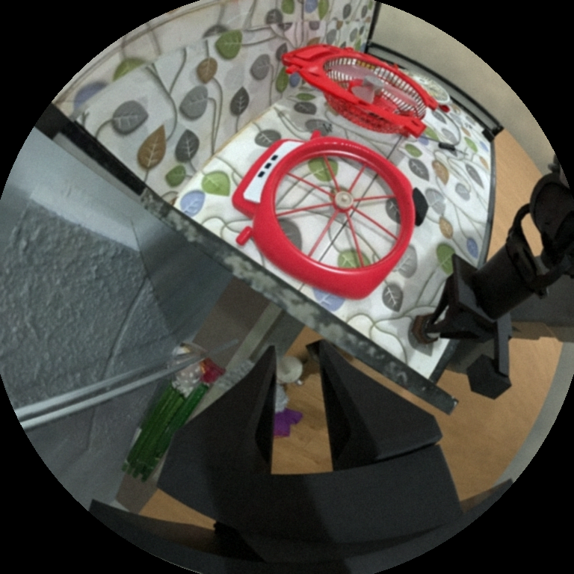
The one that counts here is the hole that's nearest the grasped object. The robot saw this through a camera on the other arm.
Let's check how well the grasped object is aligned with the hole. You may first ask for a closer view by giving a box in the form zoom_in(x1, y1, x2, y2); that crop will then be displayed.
zoom_in(390, 280, 490, 380)
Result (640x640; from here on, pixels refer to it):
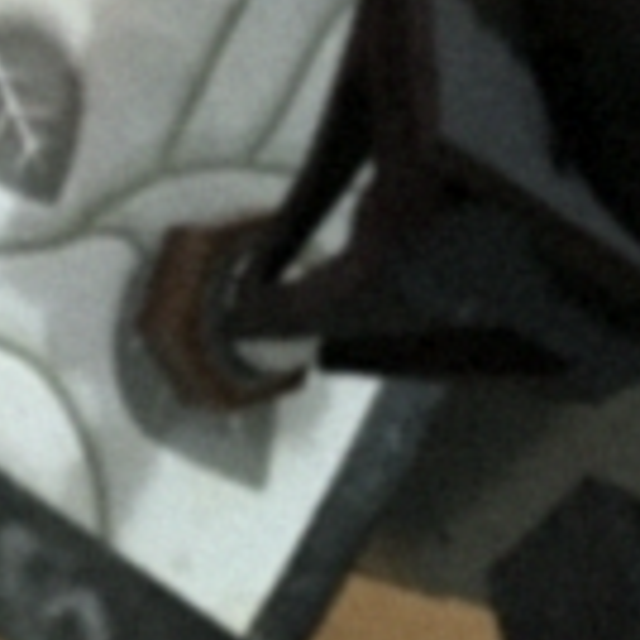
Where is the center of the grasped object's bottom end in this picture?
(280, 300)
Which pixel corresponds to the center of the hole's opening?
(260, 311)
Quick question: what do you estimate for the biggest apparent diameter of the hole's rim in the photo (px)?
142
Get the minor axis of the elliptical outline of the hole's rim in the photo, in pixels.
100
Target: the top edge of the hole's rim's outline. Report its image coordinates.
(270, 240)
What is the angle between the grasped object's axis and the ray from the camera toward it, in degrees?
33
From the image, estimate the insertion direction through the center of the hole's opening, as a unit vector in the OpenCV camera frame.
[0.03, 0.10, 0.99]
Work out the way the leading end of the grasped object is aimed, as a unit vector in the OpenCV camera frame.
[0.16, 0.04, 0.99]
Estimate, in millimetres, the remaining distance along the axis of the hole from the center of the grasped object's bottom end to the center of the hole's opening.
4.3 mm
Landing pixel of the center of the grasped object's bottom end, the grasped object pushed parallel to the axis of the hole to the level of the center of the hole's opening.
(269, 299)
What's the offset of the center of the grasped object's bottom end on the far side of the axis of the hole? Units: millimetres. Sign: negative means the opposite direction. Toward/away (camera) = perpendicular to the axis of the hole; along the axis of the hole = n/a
2.1
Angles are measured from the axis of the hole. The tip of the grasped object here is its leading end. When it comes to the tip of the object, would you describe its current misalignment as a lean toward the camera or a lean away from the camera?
Away
